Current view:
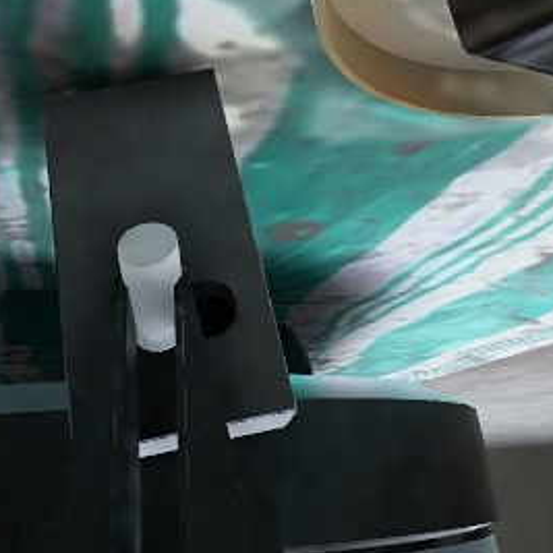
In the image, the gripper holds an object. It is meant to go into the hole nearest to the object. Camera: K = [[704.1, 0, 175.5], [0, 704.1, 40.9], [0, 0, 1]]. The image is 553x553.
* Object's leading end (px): [161, 329]
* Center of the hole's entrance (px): [205, 307]
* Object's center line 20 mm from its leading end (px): [141, 252]
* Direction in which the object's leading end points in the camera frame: [0.14, 0.83, 0.54]
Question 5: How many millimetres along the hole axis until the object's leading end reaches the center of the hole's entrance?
Unclear when looking along the axis: about 0 to 10 mm. A look from the side would settle it.
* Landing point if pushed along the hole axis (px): [163, 335]
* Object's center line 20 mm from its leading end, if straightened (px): [149, 304]
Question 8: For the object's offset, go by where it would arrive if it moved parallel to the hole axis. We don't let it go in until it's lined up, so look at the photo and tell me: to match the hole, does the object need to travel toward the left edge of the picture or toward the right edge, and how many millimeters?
Toward the right edge, 7.6 mm
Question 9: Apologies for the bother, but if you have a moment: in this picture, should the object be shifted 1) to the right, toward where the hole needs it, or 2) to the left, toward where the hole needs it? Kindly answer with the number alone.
1
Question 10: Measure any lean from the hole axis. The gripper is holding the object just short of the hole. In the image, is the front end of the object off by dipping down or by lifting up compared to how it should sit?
down
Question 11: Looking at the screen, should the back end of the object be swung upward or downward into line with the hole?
downward
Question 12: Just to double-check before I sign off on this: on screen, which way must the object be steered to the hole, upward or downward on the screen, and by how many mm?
Upward, 4.7 mm
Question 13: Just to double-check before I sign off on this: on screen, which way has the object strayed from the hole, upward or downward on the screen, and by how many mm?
Downward, 4.7 mm
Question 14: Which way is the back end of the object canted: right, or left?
It's canted left.
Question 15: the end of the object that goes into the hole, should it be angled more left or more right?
left
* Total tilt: 25°
